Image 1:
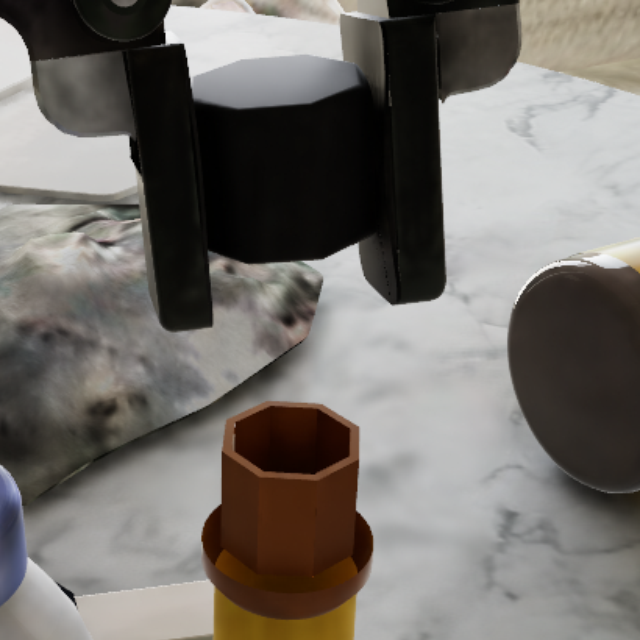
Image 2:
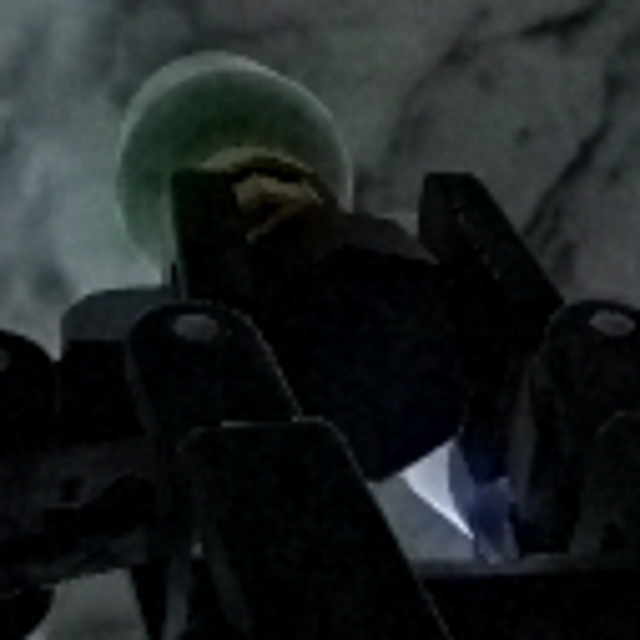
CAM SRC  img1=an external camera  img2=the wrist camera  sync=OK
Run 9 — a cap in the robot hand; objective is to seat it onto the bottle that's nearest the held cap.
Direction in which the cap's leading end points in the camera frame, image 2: [-0.04, -0.24, 0.97]
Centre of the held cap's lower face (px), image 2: [324, 311]
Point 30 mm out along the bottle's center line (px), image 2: [297, 312]
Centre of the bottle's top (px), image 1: [291, 439]
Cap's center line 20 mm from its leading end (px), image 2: [362, 370]
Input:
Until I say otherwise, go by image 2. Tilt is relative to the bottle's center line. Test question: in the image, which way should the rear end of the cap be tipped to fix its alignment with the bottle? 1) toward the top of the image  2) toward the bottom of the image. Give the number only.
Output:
1
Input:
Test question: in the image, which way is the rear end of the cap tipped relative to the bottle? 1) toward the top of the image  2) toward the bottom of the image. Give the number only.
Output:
2
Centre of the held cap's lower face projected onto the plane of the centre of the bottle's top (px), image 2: [292, 257]
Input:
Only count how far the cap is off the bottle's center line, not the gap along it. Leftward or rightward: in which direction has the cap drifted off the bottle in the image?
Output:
Rightward
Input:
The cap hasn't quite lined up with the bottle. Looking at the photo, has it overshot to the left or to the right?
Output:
It has overshot to the right.
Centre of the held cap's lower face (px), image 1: [284, 230]
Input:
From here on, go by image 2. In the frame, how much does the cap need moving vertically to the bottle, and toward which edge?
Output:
1 mm, toward the bottom edge
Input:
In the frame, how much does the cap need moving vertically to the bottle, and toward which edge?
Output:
1 mm, toward the bottom edge
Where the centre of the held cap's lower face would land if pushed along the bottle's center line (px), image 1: [277, 445]
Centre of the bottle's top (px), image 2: [274, 267]
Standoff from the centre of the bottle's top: 36 mm
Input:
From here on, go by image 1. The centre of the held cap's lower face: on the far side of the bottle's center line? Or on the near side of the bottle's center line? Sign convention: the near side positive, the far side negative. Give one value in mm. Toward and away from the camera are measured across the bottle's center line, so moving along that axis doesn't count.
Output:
2
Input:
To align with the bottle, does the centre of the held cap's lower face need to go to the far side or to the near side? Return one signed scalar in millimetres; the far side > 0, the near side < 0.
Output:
2
